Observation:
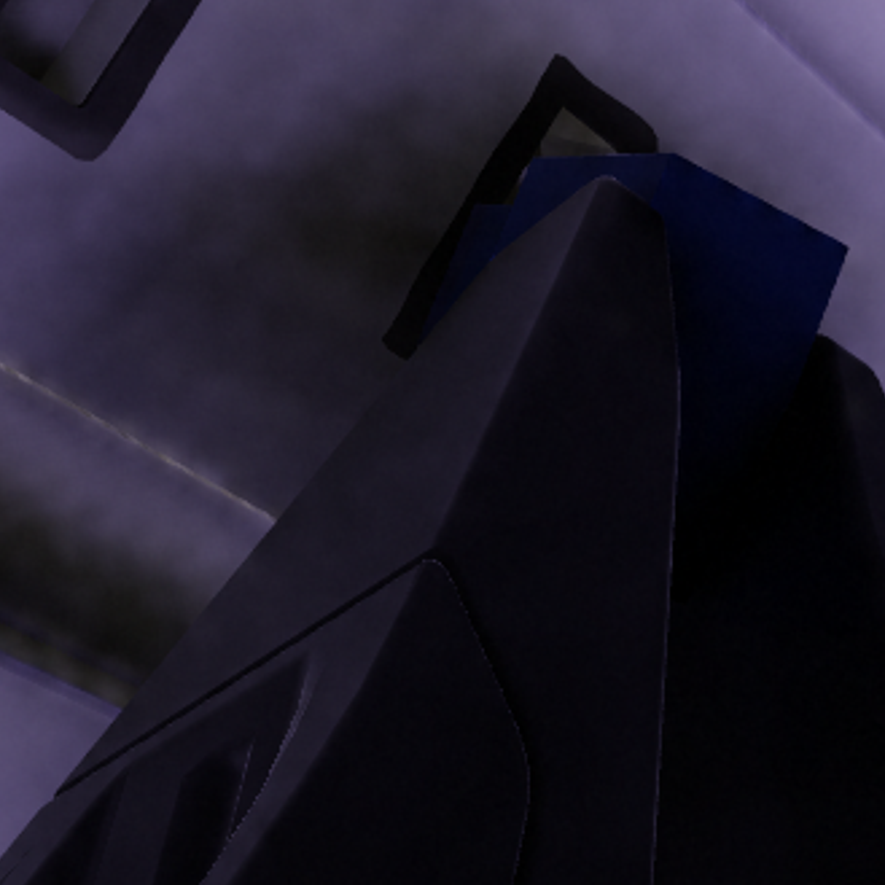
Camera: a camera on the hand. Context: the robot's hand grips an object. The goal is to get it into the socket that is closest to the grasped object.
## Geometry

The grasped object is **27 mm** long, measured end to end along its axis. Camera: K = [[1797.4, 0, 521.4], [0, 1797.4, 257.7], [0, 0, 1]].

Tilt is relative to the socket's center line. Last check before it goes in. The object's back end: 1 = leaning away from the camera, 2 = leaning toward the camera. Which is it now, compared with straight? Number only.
2
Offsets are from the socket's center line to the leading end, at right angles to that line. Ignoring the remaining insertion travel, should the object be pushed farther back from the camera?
Yes.
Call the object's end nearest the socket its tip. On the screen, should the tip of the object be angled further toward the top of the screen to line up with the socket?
Yes
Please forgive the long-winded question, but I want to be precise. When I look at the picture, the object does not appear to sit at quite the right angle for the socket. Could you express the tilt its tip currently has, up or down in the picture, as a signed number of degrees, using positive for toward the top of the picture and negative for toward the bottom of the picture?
-6°
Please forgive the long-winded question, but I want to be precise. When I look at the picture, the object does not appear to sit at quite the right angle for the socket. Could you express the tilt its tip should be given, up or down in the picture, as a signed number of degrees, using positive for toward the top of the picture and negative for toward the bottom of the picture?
+6°
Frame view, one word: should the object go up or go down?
up
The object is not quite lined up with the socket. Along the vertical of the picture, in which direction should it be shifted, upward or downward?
Upward
